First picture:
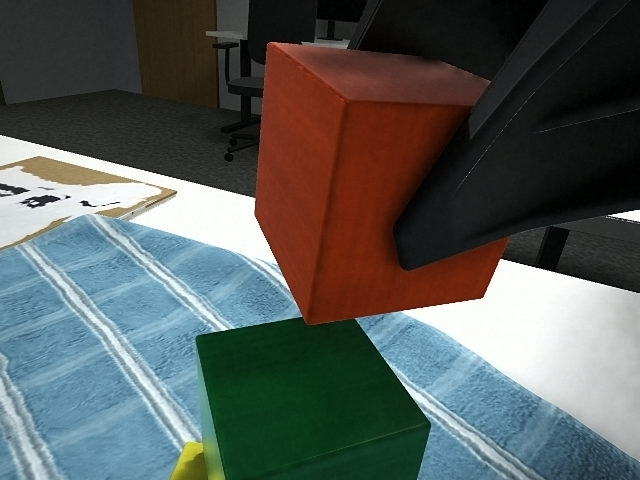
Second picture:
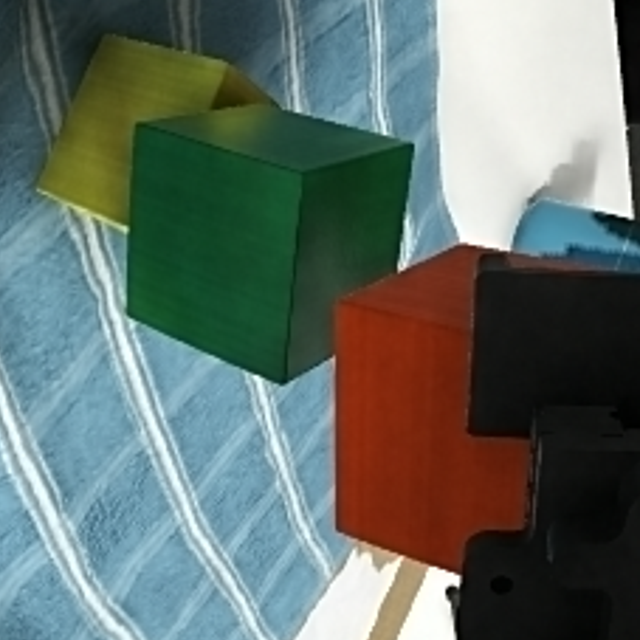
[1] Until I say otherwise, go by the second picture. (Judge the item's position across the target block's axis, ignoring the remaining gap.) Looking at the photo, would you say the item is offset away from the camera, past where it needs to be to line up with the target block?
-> No

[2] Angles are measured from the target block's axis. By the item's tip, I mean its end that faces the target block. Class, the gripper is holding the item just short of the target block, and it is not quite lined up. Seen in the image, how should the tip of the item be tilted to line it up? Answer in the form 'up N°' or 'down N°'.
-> up 4°

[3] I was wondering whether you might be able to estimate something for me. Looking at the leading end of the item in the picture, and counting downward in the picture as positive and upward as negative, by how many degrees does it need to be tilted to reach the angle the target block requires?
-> -4°

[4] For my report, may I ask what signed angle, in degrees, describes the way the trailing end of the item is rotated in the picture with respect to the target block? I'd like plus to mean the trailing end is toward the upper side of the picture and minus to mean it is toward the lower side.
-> +4°

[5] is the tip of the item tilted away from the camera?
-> yes

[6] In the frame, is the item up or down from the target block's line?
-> It's down from the line in the frame.

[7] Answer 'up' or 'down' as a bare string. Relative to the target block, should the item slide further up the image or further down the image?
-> up
